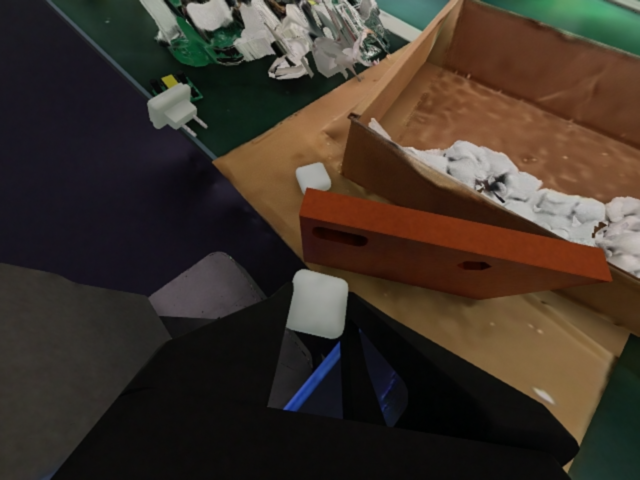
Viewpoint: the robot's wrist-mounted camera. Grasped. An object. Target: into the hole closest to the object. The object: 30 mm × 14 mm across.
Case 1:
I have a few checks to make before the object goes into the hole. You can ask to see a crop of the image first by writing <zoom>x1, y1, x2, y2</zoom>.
<zoom>250, 180, 420, 350</zoom>
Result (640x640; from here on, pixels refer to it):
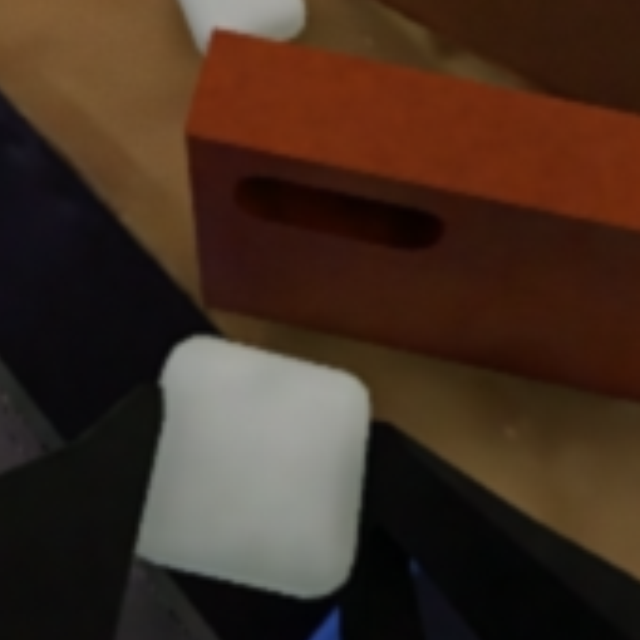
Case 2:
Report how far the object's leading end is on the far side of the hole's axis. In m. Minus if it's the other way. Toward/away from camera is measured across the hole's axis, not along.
0.0035
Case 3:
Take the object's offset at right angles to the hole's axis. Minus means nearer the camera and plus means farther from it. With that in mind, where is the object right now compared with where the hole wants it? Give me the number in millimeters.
+3.5 mm
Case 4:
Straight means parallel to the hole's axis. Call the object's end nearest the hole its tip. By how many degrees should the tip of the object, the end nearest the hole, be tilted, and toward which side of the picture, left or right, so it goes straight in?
1.8° to the right
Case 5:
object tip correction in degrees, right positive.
1.8
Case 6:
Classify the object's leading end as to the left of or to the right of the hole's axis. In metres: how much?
0.0053 m left
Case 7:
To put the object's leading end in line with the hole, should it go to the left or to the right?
right
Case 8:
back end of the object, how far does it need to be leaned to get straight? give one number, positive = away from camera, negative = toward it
+10.6°
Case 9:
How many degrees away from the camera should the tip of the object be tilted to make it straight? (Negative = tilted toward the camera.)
-10.6°
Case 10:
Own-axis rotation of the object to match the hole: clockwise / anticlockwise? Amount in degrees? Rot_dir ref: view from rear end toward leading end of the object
8.5° anticlockwise
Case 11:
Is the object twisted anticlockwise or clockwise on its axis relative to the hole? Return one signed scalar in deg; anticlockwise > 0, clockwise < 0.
-8.5
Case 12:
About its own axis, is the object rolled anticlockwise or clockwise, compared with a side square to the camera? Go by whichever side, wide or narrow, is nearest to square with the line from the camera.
clockwise
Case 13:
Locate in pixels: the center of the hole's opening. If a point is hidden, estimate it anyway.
(337, 215)
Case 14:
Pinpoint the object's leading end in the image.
(271, 361)
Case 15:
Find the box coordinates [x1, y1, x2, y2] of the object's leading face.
[182, 328, 361, 391]
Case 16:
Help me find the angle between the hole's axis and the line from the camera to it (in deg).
66.4
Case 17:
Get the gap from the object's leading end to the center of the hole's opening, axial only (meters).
0.0236
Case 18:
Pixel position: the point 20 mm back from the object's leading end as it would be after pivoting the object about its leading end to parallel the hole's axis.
(241, 501)
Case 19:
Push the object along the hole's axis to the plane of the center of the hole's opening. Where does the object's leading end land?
(302, 217)
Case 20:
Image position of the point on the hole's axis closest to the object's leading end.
(308, 363)
